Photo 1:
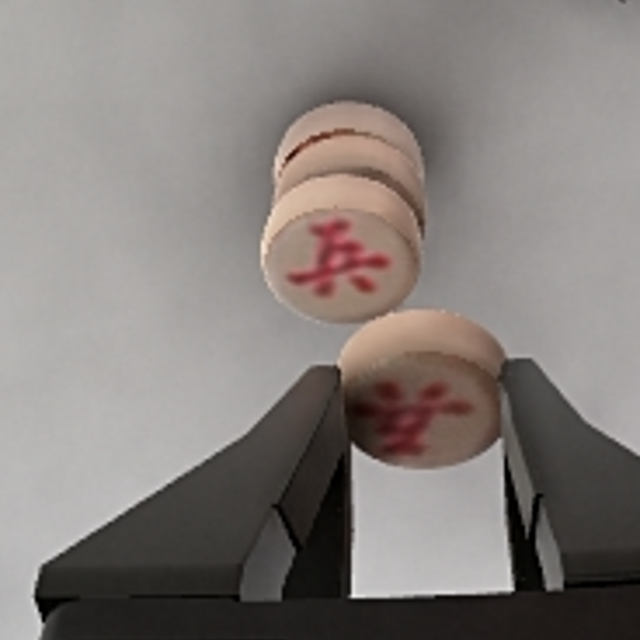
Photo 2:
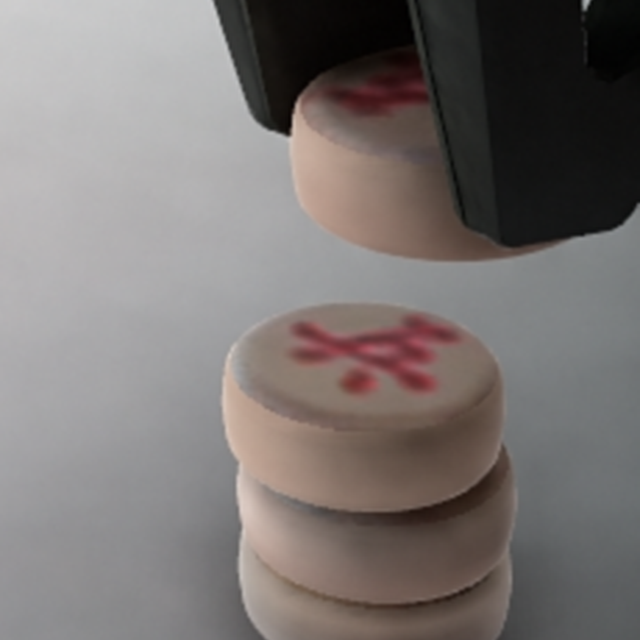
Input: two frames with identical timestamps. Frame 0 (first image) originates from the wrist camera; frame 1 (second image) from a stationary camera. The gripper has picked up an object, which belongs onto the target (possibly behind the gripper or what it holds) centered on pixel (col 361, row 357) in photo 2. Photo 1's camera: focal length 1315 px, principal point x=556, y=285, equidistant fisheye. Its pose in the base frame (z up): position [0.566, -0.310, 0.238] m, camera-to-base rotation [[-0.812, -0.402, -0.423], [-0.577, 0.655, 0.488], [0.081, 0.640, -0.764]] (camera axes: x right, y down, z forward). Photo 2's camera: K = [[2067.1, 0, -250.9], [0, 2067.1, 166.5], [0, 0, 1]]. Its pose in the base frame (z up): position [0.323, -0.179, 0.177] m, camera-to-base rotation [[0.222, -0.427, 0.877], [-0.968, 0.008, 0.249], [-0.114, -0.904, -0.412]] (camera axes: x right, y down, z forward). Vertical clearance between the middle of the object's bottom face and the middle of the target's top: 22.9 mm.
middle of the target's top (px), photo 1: x=340, y=270
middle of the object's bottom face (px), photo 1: x=423, y=368
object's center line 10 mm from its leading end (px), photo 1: x=423, y=416
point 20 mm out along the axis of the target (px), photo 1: x=334, y=354
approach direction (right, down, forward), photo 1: [-0.08, -0.64, 0.76]
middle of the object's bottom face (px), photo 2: x=450, y=199
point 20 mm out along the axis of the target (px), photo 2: x=363, y=173
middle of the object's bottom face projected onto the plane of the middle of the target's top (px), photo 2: x=443, y=423
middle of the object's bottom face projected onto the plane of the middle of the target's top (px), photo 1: x=422, y=272
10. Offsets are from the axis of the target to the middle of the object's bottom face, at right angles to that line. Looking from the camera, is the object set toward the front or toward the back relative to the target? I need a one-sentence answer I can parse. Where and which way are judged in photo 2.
It is set toward the front.
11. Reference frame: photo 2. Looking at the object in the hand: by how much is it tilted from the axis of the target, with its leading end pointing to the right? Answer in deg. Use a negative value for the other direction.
1
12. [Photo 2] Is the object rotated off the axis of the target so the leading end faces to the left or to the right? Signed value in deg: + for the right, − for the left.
1
